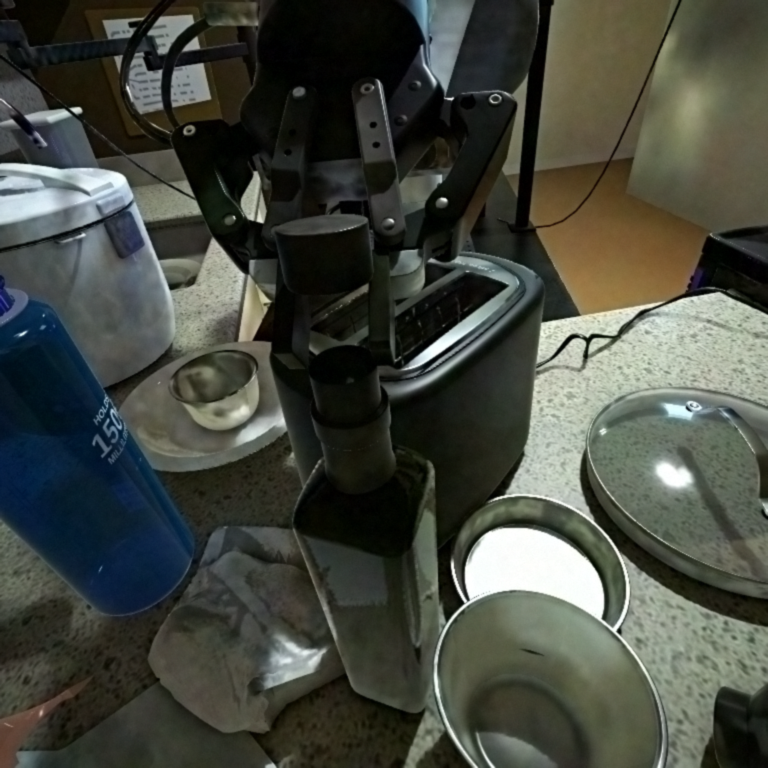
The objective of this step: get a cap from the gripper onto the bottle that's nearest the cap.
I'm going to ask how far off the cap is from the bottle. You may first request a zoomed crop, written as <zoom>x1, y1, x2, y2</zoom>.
<zoom>160, 180, 450, 470</zoom>
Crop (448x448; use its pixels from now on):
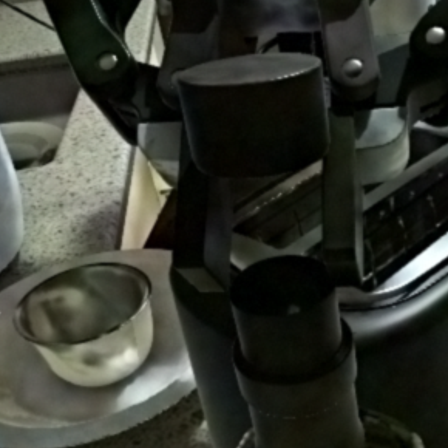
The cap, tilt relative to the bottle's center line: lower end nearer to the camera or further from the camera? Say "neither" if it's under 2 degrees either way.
nearer
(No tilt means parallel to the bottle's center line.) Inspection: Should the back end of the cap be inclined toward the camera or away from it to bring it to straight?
The back end should be inclined 7° toward the camera.
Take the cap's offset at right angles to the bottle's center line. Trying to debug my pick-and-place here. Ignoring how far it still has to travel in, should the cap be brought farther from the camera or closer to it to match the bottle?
Closer
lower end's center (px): (262, 156)
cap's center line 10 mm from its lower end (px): (255, 110)
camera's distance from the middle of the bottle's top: 16.0 cm
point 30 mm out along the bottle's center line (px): (260, 164)
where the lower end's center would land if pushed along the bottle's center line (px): (280, 255)
